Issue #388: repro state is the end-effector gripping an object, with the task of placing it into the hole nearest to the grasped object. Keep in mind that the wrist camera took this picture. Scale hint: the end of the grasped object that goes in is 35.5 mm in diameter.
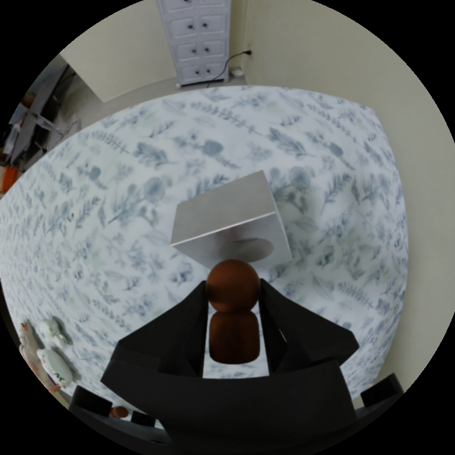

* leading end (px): (232, 259)
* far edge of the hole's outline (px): (246, 262)
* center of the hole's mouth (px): (246, 252)
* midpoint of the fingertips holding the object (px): (232, 286)
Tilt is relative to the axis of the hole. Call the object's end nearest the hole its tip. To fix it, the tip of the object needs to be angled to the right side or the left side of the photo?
It needs to be angled to the left side.
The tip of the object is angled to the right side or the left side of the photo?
It is angled to the right side.
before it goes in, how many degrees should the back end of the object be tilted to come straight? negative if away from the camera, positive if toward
+8°
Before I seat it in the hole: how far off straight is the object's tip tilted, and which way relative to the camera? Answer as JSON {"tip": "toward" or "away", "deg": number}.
{"tip": "toward", "deg": 8}
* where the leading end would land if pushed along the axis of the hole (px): (232, 257)
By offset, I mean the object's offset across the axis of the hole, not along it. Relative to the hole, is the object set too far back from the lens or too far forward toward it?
Too far back from the lens, 6.6 mm.
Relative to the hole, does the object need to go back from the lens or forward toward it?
Forward toward the lens, 6.6 mm.
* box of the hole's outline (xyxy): [218, 237, 273, 263]
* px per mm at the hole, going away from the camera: 0.7
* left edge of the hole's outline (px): (218, 254)
